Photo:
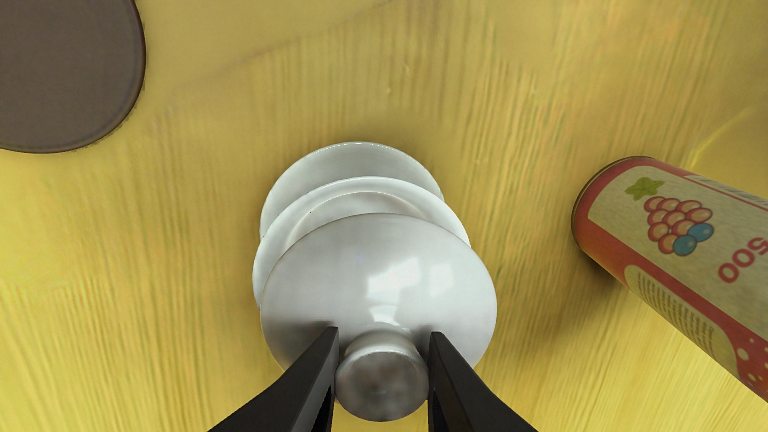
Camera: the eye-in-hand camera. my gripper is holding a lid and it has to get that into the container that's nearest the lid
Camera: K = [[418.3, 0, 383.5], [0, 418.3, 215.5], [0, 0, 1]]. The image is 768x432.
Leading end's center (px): (379, 318)
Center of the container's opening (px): (366, 281)
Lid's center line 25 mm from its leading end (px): (381, 377)
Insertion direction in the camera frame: [-0.16, -0.40, 0.90]
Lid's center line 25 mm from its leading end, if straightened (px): (393, 376)
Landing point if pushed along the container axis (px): (367, 265)
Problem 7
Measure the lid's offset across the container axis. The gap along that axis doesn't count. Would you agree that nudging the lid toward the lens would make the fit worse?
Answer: Yes
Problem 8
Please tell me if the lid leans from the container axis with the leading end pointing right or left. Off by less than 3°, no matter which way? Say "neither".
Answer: Right
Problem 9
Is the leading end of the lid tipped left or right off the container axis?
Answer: Right
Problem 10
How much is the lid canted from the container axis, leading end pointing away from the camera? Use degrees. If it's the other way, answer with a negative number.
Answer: 1.8
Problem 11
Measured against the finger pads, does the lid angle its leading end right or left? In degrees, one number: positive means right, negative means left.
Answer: -3.3
